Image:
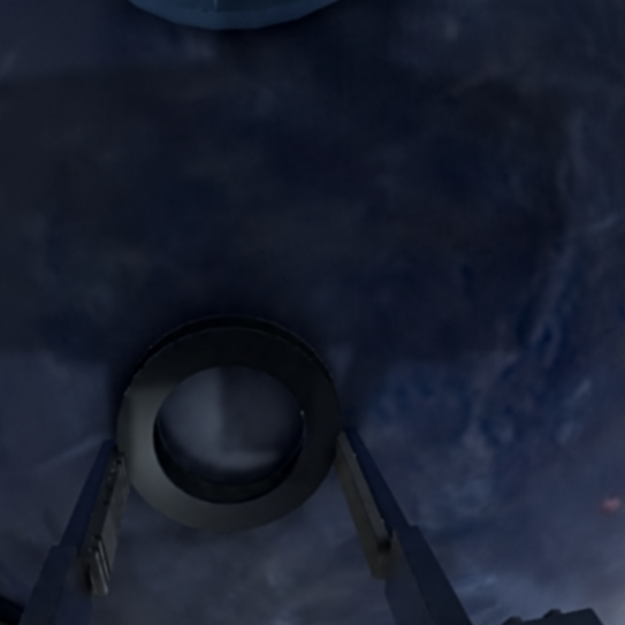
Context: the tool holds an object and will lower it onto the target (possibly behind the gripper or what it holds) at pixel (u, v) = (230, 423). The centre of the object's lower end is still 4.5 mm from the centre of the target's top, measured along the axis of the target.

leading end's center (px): [229, 435]
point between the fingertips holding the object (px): [230, 452]
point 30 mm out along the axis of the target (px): [227, 475]
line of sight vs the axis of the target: 26°
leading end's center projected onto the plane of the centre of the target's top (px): [229, 428]
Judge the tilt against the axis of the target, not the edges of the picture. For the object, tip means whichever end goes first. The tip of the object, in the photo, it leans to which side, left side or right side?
left
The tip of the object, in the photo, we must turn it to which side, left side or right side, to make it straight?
right
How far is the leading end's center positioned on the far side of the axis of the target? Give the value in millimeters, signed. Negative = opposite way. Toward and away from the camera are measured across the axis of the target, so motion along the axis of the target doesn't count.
1.9
